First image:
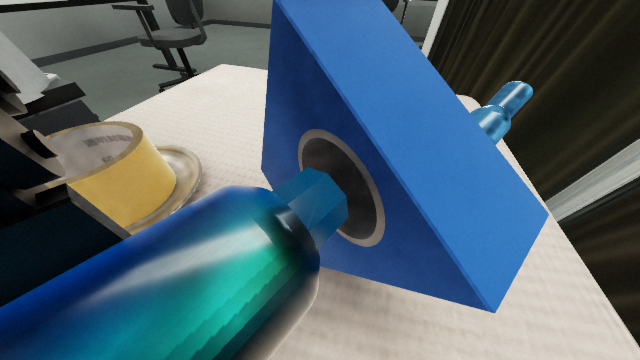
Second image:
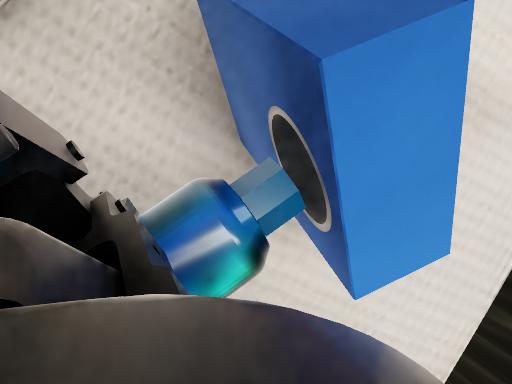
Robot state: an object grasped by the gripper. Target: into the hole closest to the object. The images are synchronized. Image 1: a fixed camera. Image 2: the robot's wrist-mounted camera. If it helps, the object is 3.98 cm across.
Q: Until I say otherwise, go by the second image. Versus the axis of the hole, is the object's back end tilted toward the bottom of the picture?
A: yes
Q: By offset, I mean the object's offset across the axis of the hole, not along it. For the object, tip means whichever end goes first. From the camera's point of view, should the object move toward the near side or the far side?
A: Toward the far side.
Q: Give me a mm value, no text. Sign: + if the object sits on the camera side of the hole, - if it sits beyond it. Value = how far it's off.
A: 3.6
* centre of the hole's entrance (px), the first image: [332, 190]
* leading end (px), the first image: [322, 195]
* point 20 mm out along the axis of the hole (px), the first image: [288, 217]
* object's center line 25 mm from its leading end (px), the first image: [265, 244]
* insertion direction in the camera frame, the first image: [0.79, -0.43, 0.43]
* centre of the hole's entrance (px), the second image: [297, 170]
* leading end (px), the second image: [286, 184]
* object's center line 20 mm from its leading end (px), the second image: [240, 216]
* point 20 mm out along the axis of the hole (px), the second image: [247, 191]
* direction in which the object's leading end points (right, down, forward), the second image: [0.81, -0.57, 0.14]
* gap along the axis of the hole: 6.8 mm
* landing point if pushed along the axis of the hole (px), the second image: [303, 176]
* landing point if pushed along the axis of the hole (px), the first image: [337, 187]
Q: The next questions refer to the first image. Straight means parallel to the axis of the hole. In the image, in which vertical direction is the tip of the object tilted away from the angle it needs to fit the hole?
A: Up
